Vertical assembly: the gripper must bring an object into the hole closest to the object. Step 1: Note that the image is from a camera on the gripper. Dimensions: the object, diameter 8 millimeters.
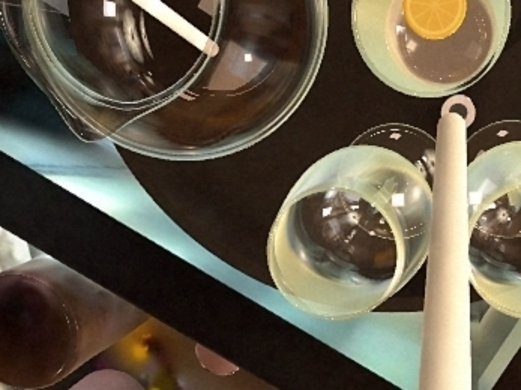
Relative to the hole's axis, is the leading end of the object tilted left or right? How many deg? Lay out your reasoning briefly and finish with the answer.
Leading end at (451, 126)
50 mm back along its center line: (450, 187)
If it were straight, that would be at (448, 135)
The difference has a component of 2.3 px right
At about 4.3 px/mm, that's 2.3 / 4.3 = 0.5 mm
Its rear end leans asin(0.5 / 50) = 1° that way, so its leading end points left
So: Left, 1 degree

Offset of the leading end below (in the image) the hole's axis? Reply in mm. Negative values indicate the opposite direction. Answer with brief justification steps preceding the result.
Leading end at (451, 126), hole at (458, 112)
Gap along the axis ≈ 203.0 mm
Pushed straight in, it lands at (457, 109)
Its miss has a component of 3.1 px up in the image
Scale that way ≈ 2.05 px/mm
Offset = 3.1 / 2.05 = 1.5 mm
So: -1.5

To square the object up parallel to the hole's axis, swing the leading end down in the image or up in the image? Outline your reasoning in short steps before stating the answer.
Leading end at (451, 126)
50 mm back along its center line: (450, 187)
If it were straight, that would be at (448, 135)
The difference has a component of 52.7 px down in the image
At about 4.35 px/mm, that's 52.7 / 4.35 = 12.1 mm
Its rear end leans asin(12.1 / 50) = 14° that way, so its leading end points up in the image
So: Down
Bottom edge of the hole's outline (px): (457, 122)
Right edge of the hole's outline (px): (467, 112)
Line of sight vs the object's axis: 16 degrees
